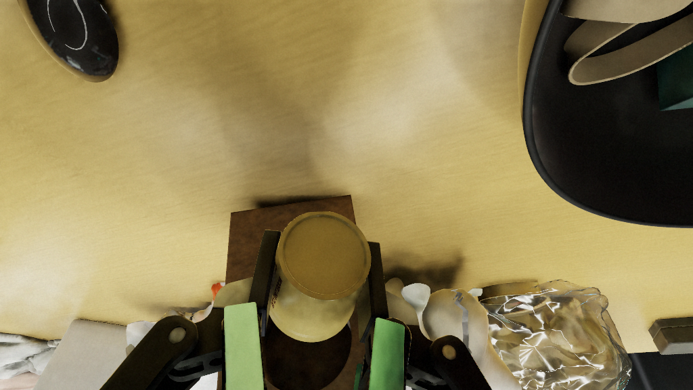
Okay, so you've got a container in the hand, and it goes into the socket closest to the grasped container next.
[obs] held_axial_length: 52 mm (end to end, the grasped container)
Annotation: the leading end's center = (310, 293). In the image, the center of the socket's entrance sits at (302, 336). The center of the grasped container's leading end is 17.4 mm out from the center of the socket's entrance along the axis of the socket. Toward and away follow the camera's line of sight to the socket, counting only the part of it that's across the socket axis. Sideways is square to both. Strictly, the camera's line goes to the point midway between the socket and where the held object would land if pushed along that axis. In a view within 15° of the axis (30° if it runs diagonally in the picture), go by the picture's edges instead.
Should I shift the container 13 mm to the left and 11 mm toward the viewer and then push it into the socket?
Not yet. Swing the container's tail end 12° to the left and 9° away from the viewer, pivoting on its leading end. Then make that move, and guide it straight in.
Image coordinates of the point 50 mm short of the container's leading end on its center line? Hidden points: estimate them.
(324, 250)
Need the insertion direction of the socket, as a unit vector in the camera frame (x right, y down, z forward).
[0.07, 0.60, 0.80]
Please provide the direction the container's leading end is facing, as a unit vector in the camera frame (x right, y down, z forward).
[-0.20, 0.56, 0.81]
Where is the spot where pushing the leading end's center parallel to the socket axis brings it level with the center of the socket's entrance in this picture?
(315, 305)
